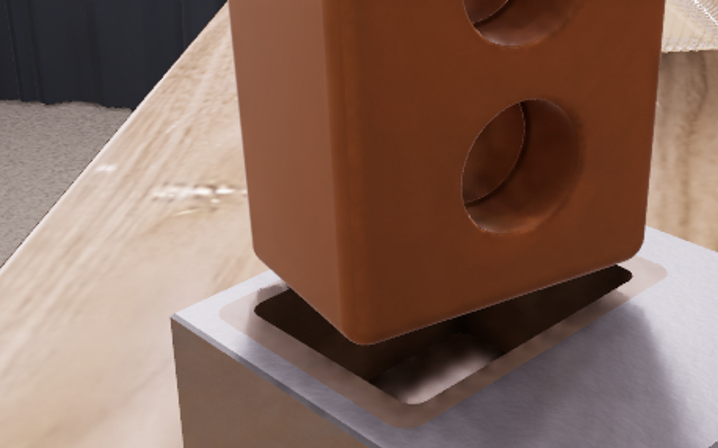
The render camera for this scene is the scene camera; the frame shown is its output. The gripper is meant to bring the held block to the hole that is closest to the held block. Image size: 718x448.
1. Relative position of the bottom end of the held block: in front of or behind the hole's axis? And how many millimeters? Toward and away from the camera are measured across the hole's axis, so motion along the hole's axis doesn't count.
0 mm
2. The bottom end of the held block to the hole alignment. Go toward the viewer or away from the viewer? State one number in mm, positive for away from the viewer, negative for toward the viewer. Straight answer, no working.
0
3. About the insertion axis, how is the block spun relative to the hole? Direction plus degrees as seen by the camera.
CW 15°
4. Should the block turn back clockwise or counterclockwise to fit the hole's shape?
counterclockwise
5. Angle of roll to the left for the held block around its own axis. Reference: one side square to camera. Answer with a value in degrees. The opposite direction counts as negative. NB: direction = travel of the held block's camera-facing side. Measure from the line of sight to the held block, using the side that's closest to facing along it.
-33
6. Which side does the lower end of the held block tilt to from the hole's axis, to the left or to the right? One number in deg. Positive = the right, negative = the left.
3
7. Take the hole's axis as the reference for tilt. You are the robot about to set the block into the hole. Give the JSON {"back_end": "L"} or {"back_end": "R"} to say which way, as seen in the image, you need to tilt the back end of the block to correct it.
{"back_end": "R"}
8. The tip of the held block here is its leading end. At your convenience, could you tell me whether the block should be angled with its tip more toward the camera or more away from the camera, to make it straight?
Away
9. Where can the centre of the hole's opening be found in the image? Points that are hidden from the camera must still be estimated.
[444, 291]
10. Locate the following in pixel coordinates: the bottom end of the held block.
[442, 262]
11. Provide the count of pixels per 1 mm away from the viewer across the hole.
3.0
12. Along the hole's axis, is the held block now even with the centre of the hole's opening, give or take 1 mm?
No
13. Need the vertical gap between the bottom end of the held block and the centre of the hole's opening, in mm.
6 mm
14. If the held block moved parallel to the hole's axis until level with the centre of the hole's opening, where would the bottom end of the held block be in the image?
[440, 290]
